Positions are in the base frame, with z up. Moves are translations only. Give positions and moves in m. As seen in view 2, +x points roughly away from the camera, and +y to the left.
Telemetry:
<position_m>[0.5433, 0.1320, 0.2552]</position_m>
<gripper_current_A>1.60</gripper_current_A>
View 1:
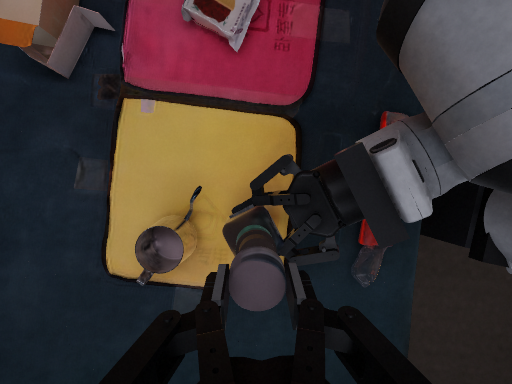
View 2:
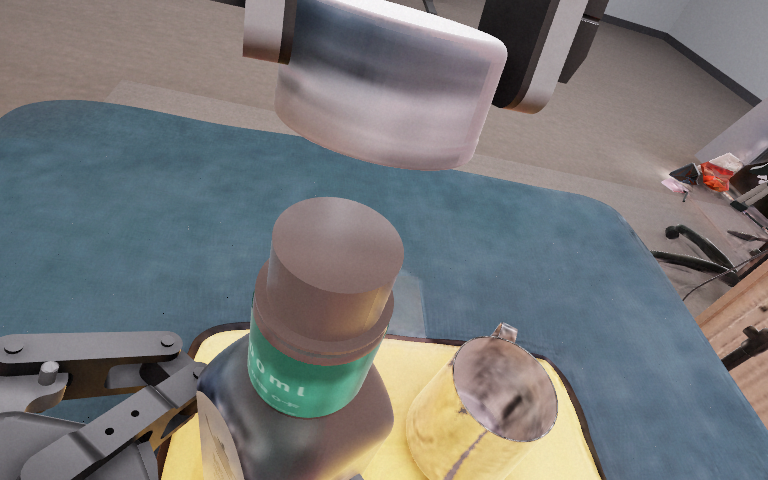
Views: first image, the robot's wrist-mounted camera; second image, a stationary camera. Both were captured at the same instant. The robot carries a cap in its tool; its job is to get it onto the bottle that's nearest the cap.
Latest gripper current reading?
1.60 A
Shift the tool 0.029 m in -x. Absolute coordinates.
[0.5143, 0.1320, 0.2552]
